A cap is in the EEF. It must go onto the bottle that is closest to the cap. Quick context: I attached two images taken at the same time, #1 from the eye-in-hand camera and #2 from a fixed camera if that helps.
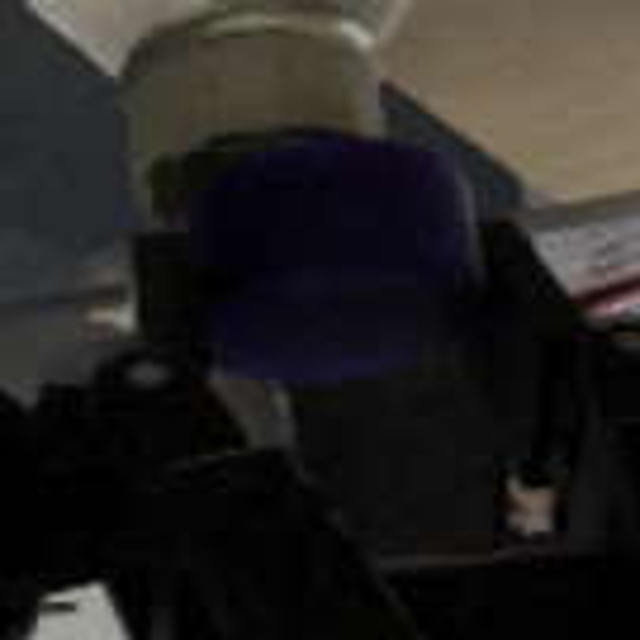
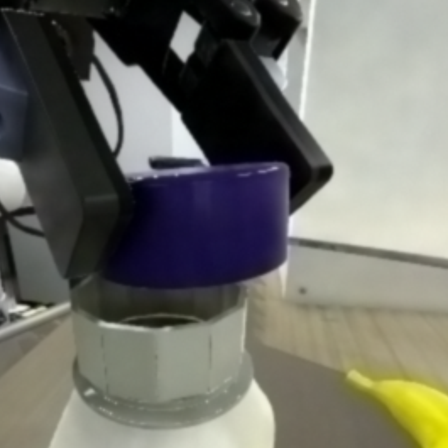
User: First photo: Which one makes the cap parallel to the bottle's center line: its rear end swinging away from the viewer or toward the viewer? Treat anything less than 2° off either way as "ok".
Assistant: away
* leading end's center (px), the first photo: (322, 213)
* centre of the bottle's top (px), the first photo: (264, 188)
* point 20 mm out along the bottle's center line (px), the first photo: (279, 324)
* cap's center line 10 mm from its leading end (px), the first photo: (331, 279)
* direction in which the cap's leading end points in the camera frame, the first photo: [-0.04, -0.85, 0.53]
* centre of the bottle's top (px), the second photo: (158, 288)
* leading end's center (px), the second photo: (184, 257)
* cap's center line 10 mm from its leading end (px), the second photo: (181, 210)
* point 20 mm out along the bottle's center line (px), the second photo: (155, 187)
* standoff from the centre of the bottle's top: 4.9 mm
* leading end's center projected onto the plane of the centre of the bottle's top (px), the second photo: (184, 279)
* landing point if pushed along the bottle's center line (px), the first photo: (318, 181)
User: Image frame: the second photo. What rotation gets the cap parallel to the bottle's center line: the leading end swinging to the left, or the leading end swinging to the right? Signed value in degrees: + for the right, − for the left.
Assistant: -3
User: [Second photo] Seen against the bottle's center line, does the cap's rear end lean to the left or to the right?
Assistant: left
